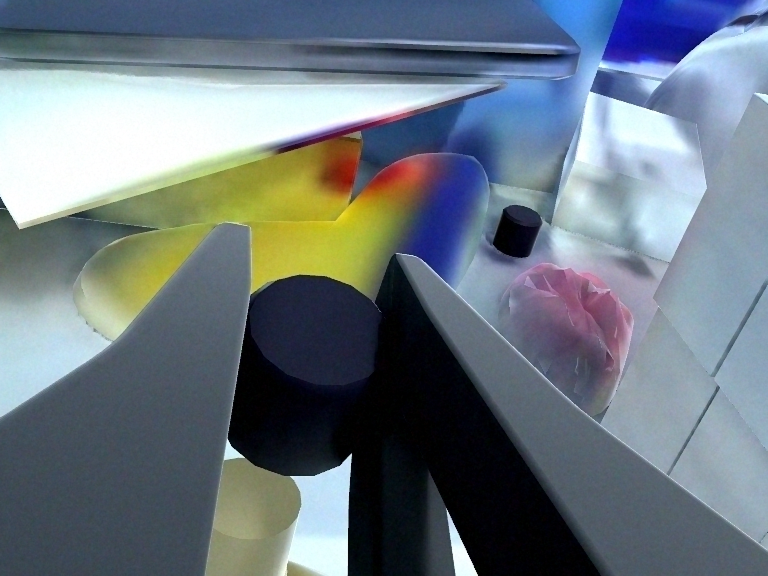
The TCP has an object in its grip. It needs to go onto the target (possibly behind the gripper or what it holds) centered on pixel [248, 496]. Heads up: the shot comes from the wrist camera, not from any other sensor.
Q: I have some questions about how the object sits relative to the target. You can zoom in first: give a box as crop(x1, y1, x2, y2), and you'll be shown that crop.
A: crop(60, 220, 410, 570)
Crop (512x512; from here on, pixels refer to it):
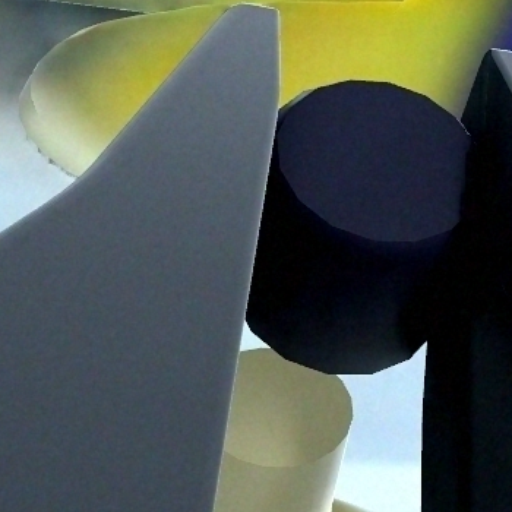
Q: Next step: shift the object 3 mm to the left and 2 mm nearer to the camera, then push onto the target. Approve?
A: No. Swing the object's top 3.8° to the left and 12.6° further from the camera, pivoting on its lower end. Then make that move, and slide it straight on.
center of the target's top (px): [275, 404]
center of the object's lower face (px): [337, 284]
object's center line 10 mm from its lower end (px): [368, 196]
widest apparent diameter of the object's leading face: 217 px
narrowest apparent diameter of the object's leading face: 175 px
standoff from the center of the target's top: 11 mm
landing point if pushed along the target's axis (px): [314, 391]
